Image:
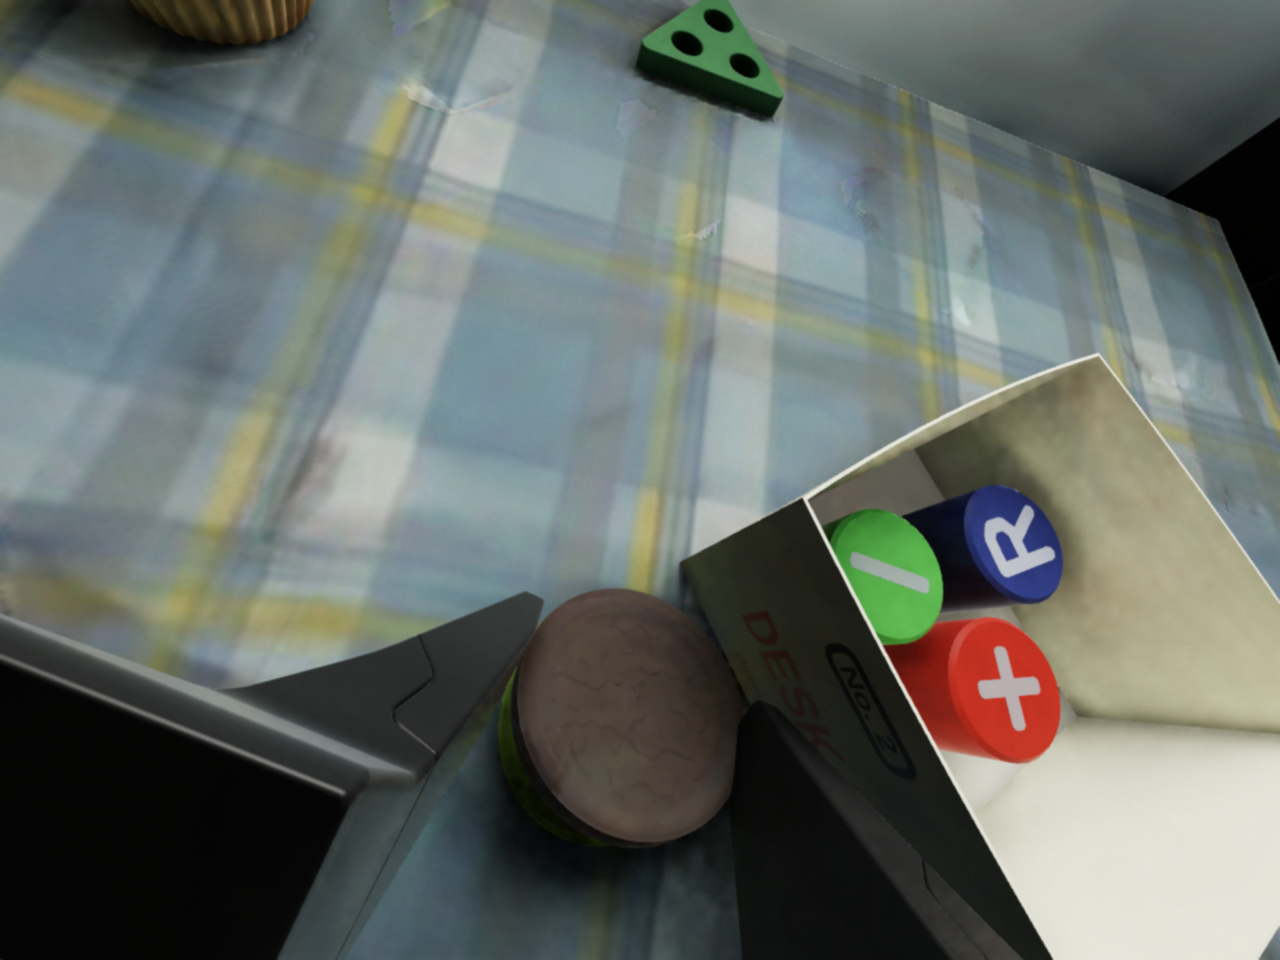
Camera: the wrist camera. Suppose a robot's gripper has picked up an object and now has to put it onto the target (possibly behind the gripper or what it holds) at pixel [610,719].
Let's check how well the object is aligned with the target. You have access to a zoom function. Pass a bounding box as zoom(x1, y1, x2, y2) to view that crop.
zoom(390, 470, 880, 960)
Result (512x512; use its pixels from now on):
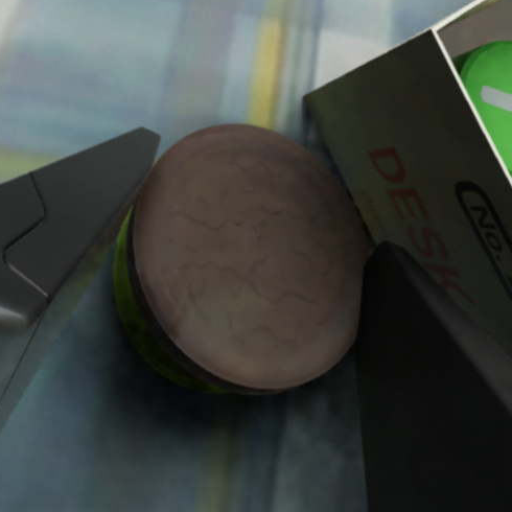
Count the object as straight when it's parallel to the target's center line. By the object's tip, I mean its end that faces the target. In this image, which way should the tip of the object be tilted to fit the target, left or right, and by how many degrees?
Right, 9 degrees
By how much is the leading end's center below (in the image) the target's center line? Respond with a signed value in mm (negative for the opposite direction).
-2.9
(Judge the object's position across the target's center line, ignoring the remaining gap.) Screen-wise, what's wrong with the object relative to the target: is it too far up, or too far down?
It's too far up on the screen.
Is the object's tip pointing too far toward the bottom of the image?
Yes
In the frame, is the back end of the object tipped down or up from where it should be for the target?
up
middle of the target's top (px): (230, 260)
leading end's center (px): (247, 248)
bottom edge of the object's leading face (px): (269, 395)
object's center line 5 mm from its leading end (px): (257, 238)
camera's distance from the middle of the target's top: 12.1 cm
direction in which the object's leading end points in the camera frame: [-0.40, 0.64, 0.65]
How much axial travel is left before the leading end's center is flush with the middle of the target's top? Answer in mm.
Can't tell exactly when looking along the axis: about 6 to 19 mm. A look from the side would help.
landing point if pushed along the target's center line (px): (233, 244)
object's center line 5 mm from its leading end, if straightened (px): (254, 250)
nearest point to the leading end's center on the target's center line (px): (244, 266)
